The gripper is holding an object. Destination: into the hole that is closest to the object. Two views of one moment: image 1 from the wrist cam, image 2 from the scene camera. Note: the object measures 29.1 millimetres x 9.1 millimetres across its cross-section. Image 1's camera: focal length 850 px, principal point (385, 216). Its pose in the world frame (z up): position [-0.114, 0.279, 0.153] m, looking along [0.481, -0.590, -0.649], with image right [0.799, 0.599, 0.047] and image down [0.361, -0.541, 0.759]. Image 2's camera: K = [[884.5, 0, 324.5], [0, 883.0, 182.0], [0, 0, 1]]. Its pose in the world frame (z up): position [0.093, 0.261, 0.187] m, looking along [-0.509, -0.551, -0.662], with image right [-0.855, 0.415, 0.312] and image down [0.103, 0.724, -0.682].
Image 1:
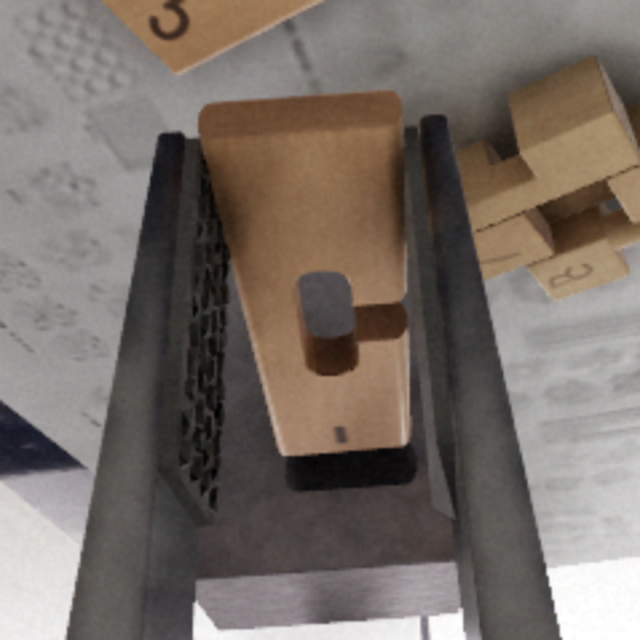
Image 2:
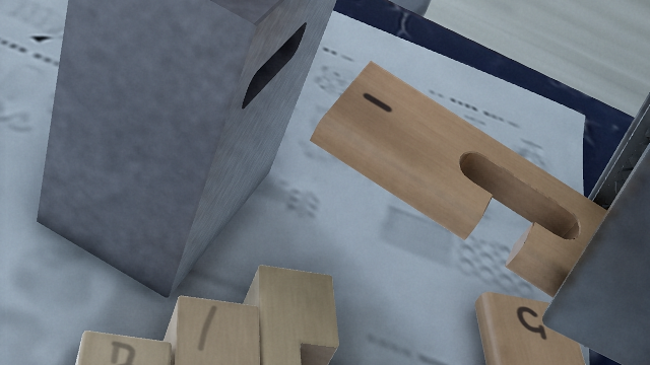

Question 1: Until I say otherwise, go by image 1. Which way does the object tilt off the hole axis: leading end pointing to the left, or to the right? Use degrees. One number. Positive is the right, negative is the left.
-2

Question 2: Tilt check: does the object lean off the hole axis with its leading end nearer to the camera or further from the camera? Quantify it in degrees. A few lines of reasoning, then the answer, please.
Leading end at (343, 433)
50 mm back along its center line: (324, 290)
If it were straight, that would be at (317, 305)
The difference has a component of 13.6 px further from the camera
At about 4.62 px/mm, that's 13.6 / 4.62 = 2.9 mm
Its back end leans asin(2.9 / 50) = 3° that way, so its leading end points nearer to the camera
Answer: Nearer, 3°

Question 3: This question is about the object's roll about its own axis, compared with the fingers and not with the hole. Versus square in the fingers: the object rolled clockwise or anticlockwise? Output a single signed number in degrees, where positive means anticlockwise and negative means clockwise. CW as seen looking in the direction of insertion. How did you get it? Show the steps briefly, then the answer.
Across its leading end, its midline runs from (277, 439) to (409, 428)
Square in the fingers, that would run from (277, 438) to (409, 429)
So it's rolled about 1° anticlockwise
Answer: 1

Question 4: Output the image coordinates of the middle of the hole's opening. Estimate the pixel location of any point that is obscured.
(351, 466)

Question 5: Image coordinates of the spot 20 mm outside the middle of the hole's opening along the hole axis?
(343, 427)

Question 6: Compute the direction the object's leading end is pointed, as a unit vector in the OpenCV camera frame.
[0.03, 0.70, 0.72]

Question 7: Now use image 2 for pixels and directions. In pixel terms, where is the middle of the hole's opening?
(275, 64)

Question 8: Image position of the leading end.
(341, 99)

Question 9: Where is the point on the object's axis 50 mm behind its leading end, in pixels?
(528, 219)

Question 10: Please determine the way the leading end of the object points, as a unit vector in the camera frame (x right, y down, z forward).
[-0.84, -0.54, 0.07]

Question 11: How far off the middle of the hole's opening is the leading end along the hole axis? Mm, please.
17.2 mm

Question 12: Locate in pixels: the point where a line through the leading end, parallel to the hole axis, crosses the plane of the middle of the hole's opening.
(275, 63)

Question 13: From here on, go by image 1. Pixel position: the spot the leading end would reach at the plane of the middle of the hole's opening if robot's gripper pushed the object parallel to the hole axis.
(350, 466)
